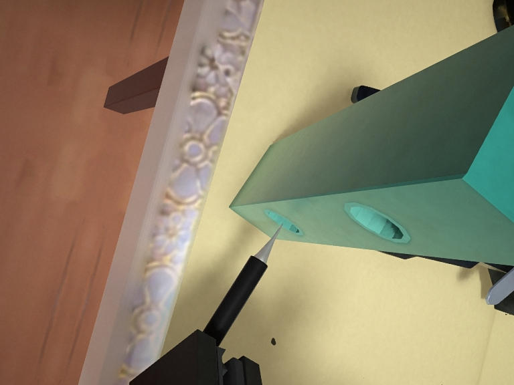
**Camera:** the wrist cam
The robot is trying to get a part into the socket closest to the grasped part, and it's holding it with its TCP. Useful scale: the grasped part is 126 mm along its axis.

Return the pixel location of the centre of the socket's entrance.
(283, 222)

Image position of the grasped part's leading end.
(283, 223)

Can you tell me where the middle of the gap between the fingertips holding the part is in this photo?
(194, 376)

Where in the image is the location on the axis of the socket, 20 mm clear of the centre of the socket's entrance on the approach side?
(249, 275)

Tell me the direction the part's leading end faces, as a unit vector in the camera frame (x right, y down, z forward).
[0.53, -0.81, 0.23]

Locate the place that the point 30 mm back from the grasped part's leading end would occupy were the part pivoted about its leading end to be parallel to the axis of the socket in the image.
(230, 305)

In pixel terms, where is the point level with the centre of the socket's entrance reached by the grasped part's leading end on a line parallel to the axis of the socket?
(284, 220)

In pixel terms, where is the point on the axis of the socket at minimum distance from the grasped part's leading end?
(282, 224)

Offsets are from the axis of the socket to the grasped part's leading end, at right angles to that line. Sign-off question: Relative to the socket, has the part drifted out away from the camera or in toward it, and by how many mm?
In toward the camera, 3.1 mm

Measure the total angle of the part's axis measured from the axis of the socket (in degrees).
0 degrees

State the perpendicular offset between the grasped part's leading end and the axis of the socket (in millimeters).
3.1 mm
